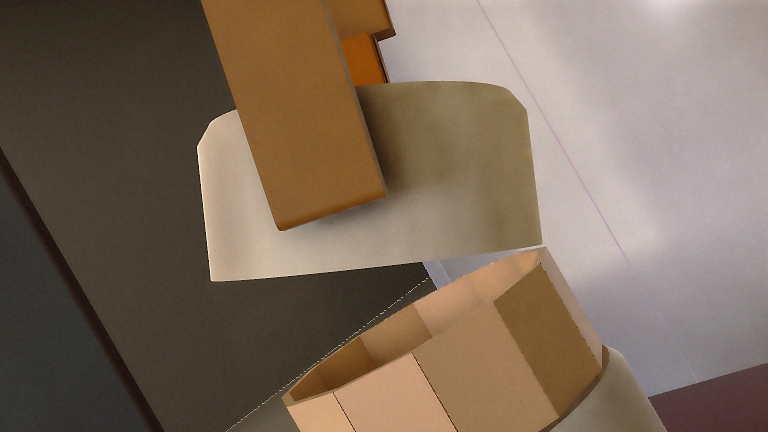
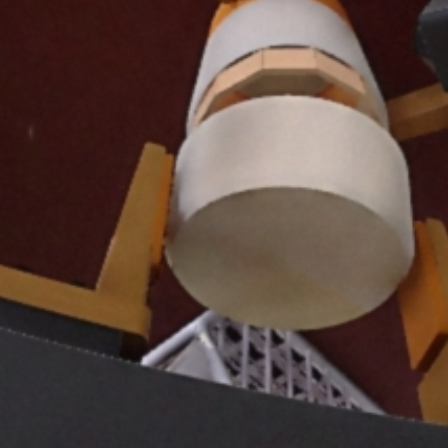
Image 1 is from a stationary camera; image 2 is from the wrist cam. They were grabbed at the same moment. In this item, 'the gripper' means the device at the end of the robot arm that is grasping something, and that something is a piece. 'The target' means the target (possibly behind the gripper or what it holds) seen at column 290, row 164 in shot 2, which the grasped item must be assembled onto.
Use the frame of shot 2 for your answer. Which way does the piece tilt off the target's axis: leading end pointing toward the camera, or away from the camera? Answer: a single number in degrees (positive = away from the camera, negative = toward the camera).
-23.4

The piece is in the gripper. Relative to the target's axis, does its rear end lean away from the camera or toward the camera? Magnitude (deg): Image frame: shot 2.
Away, 23.4°

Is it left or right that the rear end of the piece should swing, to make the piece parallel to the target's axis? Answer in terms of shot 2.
Right

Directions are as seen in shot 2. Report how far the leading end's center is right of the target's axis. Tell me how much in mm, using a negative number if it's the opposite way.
0.0

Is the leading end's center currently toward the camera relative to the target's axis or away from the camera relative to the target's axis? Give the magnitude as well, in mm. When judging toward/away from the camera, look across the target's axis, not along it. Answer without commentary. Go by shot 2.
0.0 mm

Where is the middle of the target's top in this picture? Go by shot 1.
(412, 322)

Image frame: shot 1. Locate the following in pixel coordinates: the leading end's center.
(377, 261)

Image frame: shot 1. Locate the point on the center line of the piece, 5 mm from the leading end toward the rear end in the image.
(373, 230)

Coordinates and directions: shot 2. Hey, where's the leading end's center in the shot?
(291, 182)

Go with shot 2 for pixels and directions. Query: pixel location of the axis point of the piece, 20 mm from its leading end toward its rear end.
(288, 253)

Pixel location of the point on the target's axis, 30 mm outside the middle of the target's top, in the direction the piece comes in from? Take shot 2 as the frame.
(294, 219)

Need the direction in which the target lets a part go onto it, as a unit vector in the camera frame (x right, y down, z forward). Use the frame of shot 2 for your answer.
[-0.05, -0.29, 0.96]

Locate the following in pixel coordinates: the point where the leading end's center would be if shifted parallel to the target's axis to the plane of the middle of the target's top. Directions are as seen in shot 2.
(290, 164)

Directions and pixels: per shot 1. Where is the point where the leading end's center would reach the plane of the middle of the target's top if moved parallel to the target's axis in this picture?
(412, 322)

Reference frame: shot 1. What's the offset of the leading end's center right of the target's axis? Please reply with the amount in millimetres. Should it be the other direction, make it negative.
0.0

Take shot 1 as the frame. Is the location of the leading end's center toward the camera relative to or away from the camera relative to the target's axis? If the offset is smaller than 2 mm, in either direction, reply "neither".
neither
